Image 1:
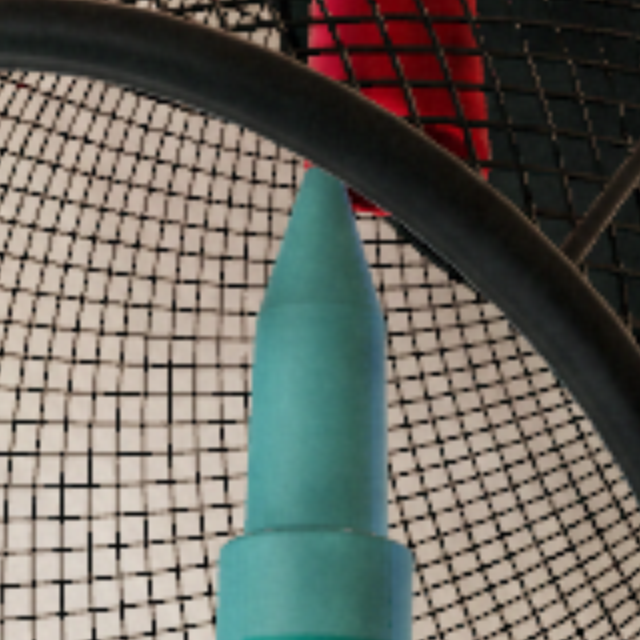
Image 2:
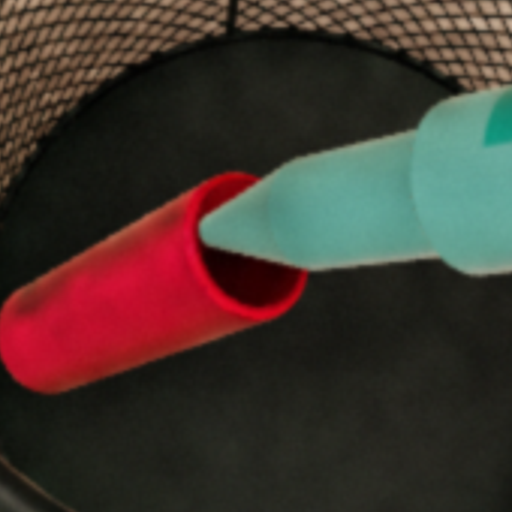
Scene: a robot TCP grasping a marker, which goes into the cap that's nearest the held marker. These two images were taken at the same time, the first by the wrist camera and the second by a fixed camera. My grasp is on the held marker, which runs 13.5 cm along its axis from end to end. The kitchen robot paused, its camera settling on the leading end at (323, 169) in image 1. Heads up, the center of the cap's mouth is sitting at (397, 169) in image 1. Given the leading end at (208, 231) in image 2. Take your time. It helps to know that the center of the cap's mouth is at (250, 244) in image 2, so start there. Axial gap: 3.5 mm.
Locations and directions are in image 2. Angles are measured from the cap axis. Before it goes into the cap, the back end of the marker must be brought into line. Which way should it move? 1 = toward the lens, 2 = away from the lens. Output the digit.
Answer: 1

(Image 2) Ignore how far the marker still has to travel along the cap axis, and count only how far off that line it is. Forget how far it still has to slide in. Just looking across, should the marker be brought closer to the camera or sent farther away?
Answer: farther away

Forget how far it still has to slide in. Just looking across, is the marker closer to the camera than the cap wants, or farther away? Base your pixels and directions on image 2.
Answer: closer

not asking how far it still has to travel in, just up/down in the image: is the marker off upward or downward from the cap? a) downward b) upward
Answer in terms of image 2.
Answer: b

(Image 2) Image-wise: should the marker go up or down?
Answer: Down

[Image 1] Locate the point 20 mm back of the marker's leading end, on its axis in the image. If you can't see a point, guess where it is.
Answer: (319, 379)

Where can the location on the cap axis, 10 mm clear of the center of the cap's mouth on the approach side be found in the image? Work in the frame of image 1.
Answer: (399, 259)

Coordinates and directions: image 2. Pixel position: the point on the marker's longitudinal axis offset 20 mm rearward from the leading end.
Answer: (346, 207)

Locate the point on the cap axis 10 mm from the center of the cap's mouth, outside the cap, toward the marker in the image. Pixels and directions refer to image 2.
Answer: (307, 218)

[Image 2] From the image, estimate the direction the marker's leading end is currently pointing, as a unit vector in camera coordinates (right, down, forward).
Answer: [-0.71, 0.19, 0.68]

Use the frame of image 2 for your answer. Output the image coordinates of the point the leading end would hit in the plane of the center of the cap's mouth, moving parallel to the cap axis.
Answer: (189, 240)

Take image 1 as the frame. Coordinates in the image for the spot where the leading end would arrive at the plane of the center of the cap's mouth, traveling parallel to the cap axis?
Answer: (323, 137)
